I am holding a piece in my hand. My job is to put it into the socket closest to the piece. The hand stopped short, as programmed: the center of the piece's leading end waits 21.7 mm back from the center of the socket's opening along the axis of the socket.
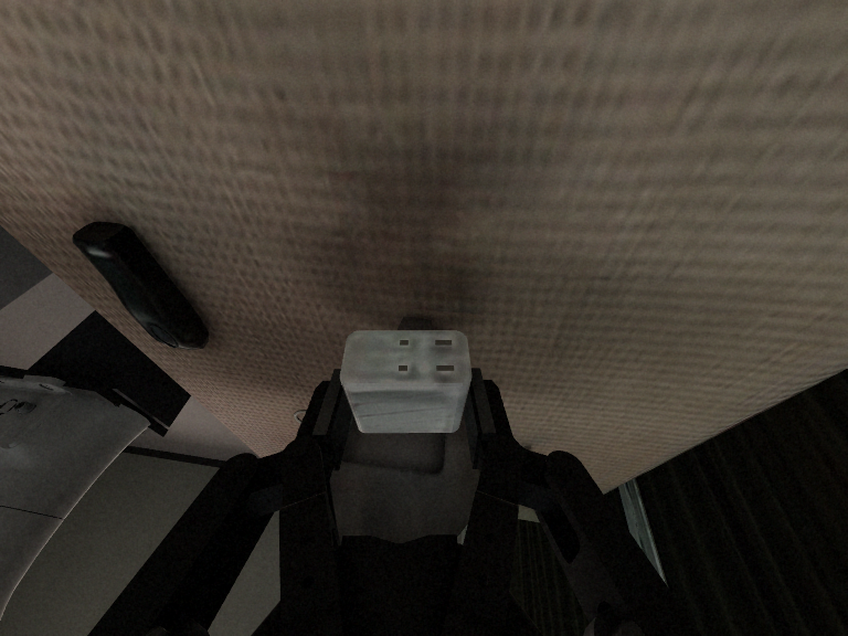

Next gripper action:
Twist the piece 8 degrees clockwise, as seen from its tail end. Shift the piece 9 mm to the left and 6 mm toward the viewer. Then slide it straight in.

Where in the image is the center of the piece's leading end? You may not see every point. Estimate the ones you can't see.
[409, 408]

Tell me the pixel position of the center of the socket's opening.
[394, 437]

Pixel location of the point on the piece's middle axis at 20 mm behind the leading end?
[408, 389]

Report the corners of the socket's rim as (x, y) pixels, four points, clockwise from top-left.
[352, 403], [448, 416], [443, 476], [335, 460]

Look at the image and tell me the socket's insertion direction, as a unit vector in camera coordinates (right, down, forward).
[-0.02, 0.66, 0.75]

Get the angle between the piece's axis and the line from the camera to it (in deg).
25

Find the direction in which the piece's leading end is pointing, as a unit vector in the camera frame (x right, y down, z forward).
[-0.01, 0.65, 0.76]

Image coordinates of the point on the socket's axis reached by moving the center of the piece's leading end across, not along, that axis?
[392, 421]

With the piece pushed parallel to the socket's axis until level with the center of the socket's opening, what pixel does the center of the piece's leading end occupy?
[409, 424]

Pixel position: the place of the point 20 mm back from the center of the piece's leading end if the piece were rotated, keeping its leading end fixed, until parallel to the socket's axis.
[408, 389]
